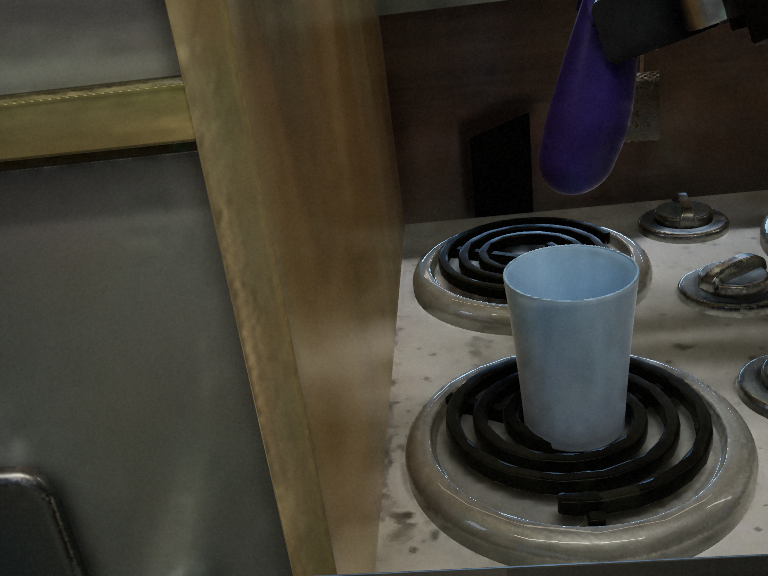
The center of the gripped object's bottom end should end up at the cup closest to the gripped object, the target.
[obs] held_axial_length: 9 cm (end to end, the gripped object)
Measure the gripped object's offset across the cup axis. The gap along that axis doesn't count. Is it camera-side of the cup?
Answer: No.
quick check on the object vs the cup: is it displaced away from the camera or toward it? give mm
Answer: away from the camera, 31 mm
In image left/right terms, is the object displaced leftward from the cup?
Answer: Yes
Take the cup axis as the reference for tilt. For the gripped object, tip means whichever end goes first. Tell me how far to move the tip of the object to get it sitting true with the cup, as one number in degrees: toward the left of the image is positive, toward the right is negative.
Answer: -14°
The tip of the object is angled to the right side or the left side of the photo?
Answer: It is angled to the left side.
